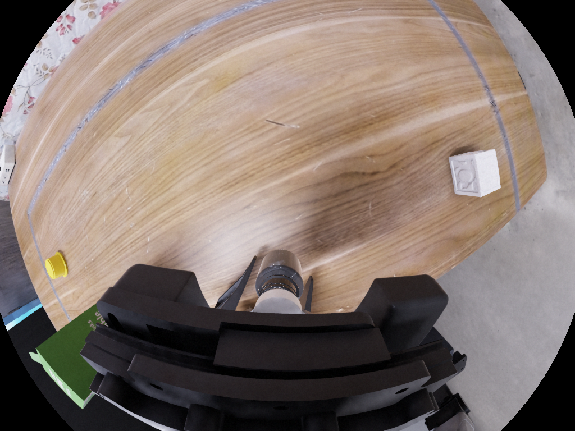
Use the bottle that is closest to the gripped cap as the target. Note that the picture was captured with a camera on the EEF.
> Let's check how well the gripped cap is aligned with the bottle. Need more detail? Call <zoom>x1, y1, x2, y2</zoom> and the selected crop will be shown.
<zoom>220, 250, 320, 350</zoom>
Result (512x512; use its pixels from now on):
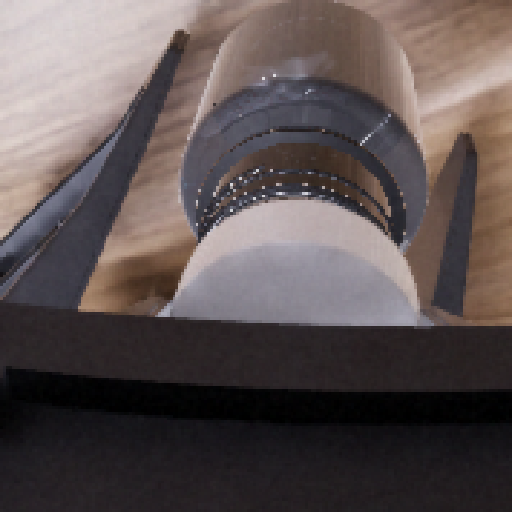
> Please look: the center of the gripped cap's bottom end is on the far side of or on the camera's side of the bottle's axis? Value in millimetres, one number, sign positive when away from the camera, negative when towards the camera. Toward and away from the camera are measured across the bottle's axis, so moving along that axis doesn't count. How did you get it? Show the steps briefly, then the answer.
Leading end at (298, 308), bottle at (295, 275)
Gap along the axis ≈ 6.8 mm
Pushed straight on, it lands at (300, 285)
Its miss has a component of 9.8 px away from the camera
Scale that way ≈ 5.01 px/mm
Offset = 9.8 / 5.01 = 2.0 mm
Answer: 2.0
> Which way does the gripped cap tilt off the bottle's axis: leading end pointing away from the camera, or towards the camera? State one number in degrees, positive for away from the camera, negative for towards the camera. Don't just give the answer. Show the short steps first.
If it were straight, the gripped cap would be seen about 35° from end-on
It's seen about 24° from end-on
Its tail end leans 35 - 24 = 11° towards the camera, so its leading end points away from the camera
Answer: 11
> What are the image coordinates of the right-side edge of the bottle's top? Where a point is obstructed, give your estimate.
(399, 282)
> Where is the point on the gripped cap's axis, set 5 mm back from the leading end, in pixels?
(296, 321)
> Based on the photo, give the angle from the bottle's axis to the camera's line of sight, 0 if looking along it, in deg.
33
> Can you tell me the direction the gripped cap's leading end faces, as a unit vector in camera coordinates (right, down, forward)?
[0.00, 0.04, 1.00]
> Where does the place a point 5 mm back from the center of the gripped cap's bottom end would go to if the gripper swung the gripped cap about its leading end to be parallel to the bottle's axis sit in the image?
(296, 326)
